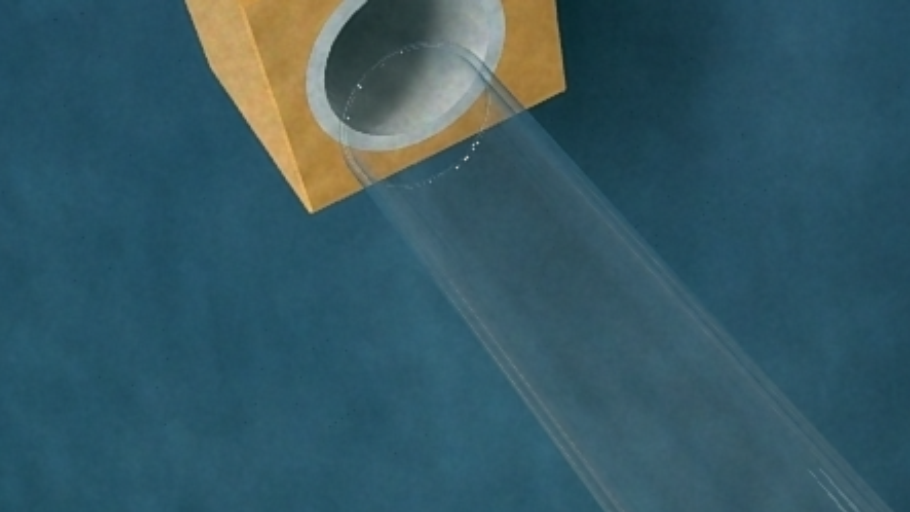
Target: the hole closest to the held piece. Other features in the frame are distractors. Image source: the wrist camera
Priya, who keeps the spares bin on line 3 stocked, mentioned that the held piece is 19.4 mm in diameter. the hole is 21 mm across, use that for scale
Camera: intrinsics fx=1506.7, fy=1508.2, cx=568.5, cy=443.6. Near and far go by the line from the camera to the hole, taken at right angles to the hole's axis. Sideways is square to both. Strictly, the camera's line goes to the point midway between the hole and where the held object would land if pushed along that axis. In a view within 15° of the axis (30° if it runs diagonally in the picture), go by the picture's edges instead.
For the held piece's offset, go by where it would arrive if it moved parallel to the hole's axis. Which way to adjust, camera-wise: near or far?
Near.
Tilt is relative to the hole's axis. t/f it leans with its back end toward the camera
true
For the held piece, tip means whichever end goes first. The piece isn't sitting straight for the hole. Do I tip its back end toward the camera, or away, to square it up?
Away
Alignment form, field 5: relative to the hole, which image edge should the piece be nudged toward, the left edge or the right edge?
Right edge
